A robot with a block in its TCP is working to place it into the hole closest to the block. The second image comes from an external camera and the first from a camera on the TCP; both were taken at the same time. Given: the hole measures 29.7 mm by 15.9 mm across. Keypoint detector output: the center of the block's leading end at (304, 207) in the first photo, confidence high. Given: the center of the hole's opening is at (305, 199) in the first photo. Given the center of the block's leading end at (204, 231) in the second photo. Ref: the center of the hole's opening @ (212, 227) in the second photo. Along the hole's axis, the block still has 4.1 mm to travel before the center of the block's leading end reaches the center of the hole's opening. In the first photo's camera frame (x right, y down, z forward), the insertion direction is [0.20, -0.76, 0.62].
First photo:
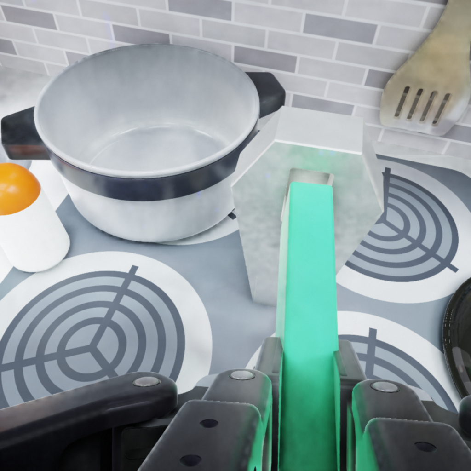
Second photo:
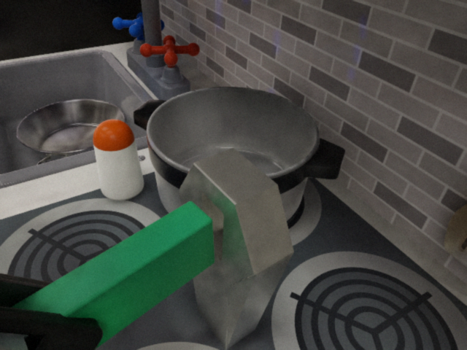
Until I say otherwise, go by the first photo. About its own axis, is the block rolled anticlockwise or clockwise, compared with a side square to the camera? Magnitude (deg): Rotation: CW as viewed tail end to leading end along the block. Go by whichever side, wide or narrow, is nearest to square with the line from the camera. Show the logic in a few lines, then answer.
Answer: Across its leading end, its midline runs from (285, 205) to (324, 209)
Square to the camera, that would run from (284, 207) to (325, 207)
So it's rolled about 9° clockwise
So: Clockwise, 9°

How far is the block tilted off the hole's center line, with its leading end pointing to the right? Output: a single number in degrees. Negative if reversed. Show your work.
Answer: Leading end at (304, 207)
50 mm back along its center line: (303, 335)
If it were straight, that would be at (288, 328)
The difference has a component of 15.9 px to the right
At about 3.38 px/mm, that's 15.9 / 3.38 = 4.7 mm
Its tail end leans asin(4.7 / 50) = 5° that way, so its leading end points to the left
So: -5

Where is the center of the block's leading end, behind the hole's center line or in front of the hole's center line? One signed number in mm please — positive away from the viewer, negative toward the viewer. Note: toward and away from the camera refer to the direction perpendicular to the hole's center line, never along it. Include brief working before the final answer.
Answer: The first photo: leading end at (304, 207), hole at (305, 199)
The second photo: leading end at (204, 231), hole at (212, 227)
Let g be the gap along the axis, d the offset away from the first photo's camera, and s the offset to the right in the first photo
s ≈ 0.2 mm
In the first photo it looks 2.9 mm out along the axis: 0.71 g + 0.7 d = 2.9
In the second photo it looks 0.1 mm across the axis (down is positive): 0.66 d + 0.75 s = 0.1
Solving: g = 4.2 mm, d = -0.1 mm
So: -0.1

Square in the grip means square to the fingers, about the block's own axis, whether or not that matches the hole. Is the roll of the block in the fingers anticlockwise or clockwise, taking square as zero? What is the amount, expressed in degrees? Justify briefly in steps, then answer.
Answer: Across its leading end, its midline runs from (285, 205) to (324, 209)
Square in the fingers, that would run from (284, 207) to (325, 207)
So it's rolled about 9° clockwise
So: Clockwise, 9°

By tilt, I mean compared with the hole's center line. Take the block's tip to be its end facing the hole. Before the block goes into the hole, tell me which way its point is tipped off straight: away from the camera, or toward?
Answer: Toward
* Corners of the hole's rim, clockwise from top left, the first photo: (289, 166), (335, 173), (319, 228), (280, 221)
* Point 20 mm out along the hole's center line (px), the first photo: (300, 240)
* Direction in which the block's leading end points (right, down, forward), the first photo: [0.10, -0.81, 0.57]
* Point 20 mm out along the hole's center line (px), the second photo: (170, 248)
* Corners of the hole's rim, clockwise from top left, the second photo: (201, 191), (223, 213), (221, 262), (202, 239)
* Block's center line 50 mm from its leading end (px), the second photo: (92, 305)
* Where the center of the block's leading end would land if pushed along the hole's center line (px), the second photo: (212, 227)
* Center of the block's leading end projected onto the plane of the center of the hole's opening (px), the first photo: (306, 199)

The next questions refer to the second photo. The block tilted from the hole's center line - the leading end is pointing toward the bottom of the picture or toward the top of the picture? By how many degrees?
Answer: Up, 7°

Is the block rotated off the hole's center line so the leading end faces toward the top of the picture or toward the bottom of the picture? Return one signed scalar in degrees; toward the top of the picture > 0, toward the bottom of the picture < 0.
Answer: +7
